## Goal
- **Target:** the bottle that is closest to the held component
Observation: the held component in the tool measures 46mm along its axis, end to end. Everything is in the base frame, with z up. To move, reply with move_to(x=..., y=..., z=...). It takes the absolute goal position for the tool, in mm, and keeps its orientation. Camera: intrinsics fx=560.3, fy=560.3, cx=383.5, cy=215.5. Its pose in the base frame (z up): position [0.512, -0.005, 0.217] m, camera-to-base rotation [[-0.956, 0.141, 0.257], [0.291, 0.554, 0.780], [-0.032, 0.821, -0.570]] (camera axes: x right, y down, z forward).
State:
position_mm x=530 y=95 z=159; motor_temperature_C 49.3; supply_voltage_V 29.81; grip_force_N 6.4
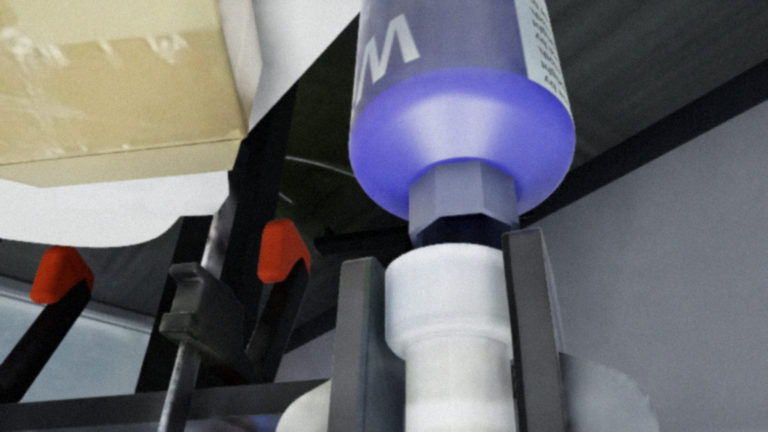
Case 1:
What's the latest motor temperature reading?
49.3 C
